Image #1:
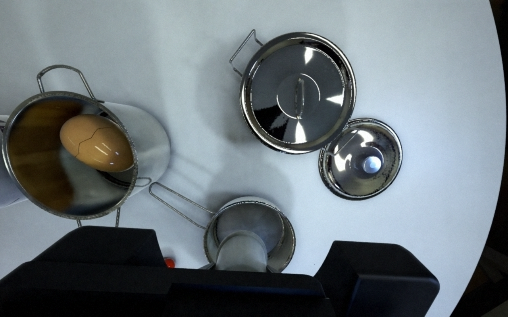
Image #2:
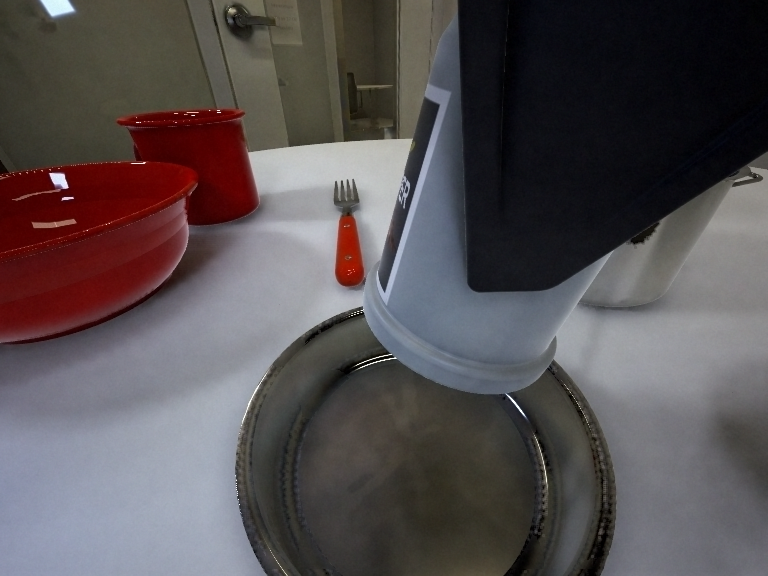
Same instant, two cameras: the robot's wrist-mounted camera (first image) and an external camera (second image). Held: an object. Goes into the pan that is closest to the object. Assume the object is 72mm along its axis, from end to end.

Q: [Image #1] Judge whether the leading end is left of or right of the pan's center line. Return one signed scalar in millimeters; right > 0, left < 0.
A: -7.0

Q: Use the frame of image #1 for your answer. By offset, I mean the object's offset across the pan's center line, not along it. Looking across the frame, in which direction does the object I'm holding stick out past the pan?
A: To the left.

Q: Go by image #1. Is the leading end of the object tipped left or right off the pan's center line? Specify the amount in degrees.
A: left, 1°

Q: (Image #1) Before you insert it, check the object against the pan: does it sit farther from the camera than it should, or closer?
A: Closer

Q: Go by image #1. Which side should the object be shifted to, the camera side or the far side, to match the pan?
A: The far side, 7.6 mm.

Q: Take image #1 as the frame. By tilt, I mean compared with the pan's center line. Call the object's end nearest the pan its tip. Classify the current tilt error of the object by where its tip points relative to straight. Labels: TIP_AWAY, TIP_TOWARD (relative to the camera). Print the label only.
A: TIP_AWAY
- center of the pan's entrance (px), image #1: (249, 244)
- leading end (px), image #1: (242, 255)
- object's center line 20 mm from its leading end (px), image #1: (241, 268)
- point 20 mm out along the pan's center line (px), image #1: (249, 257)
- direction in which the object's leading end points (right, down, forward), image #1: [-0.04, 0.04, 1.00]
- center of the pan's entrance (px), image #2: (416, 402)
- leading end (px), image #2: (452, 316)
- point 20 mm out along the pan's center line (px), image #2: (419, 354)
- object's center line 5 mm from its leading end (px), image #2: (458, 302)
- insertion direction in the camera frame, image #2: [0.02, 0.82, 0.57]
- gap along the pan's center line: 27.3 mm
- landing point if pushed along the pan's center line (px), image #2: (442, 385)
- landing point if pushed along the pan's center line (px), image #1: (243, 237)
